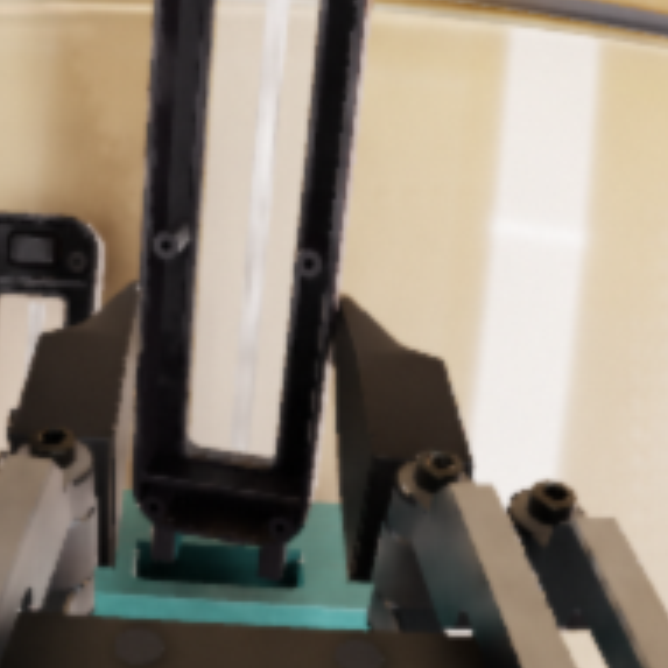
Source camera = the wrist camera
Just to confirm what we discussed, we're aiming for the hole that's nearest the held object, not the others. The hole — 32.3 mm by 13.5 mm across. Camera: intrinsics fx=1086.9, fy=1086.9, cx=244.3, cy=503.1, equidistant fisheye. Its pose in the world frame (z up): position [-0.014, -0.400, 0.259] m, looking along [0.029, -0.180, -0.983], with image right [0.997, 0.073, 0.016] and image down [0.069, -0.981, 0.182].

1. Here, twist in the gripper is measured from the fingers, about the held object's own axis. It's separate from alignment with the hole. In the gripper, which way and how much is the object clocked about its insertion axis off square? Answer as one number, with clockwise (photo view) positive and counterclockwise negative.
12°
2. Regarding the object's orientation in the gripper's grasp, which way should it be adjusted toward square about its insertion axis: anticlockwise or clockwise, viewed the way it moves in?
Anticlockwise
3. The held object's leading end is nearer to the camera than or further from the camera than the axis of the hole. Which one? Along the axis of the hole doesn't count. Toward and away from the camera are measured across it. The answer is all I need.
Nearer
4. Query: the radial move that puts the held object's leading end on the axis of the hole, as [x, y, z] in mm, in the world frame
[0.0, 1.8, -4.9]
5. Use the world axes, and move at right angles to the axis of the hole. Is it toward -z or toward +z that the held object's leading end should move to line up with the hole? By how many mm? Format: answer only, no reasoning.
-z, 4.9 mm
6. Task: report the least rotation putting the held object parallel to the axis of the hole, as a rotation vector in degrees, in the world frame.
[0, 0, 0]
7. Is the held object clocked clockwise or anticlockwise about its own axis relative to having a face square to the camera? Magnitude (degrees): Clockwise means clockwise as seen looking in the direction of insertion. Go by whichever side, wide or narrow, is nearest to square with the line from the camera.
Clockwise, 9 deg
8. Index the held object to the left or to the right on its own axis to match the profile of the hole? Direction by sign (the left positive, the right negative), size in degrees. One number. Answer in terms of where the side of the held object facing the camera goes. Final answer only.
-11
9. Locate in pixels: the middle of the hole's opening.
[218, 564]
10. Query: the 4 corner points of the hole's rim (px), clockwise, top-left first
[137, 540], [301, 550], [304, 589], [131, 578]
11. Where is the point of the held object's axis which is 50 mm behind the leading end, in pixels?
[239, 302]
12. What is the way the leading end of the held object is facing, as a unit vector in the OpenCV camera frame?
[-0.08, 0.86, 0.50]
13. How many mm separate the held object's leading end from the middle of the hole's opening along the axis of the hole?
4.5 mm
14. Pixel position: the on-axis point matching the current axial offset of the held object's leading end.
[220, 544]
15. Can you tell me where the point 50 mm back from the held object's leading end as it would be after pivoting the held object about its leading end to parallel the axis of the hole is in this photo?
[238, 302]
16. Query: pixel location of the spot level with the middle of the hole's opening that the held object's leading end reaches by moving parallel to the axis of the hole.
[217, 579]
